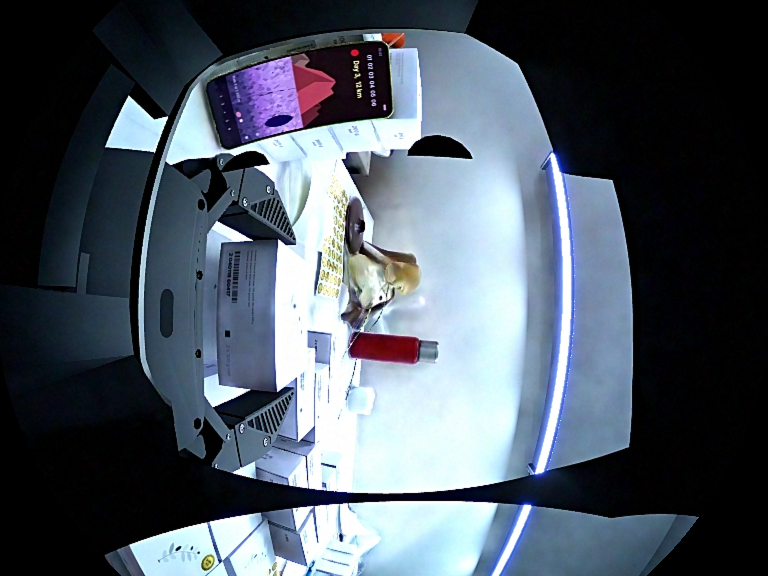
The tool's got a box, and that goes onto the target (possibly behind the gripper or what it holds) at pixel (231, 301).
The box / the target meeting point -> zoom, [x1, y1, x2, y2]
[110, 200, 360, 450]
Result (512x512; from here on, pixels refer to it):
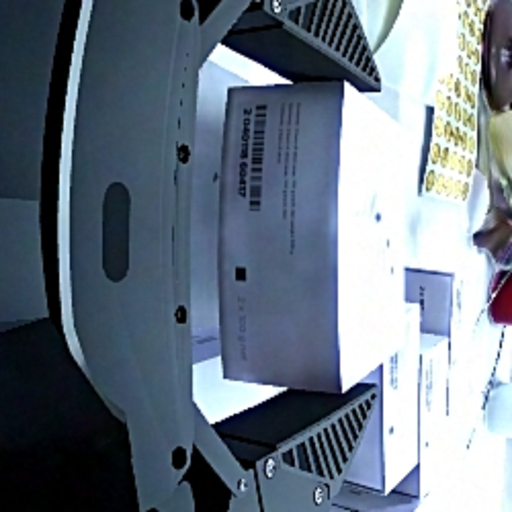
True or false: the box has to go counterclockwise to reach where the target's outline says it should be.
False.
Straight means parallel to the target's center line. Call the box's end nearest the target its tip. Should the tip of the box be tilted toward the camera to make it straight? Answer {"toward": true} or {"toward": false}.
{"toward": false}
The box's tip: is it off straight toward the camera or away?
Toward, by 11°.
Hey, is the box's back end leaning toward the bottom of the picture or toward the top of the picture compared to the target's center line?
Up
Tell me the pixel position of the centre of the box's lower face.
x=273, y=234
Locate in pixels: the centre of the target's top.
x=249, y=207
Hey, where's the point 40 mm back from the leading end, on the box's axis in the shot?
x=361, y=237
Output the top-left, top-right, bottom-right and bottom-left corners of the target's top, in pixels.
x=204, y=55, x=321, y=118, x=295, y=322, x=161, y=330
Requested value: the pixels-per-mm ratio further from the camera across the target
1.5
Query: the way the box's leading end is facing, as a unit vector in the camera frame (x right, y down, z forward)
[-1.00, 0.00, -0.04]
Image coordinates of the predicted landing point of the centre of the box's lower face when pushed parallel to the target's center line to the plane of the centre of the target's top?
x=248, y=230
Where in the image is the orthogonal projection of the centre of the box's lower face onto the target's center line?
x=274, y=210
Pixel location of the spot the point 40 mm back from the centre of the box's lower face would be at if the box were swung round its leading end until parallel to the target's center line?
x=353, y=245
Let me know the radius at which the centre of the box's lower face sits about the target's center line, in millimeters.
10.0 mm
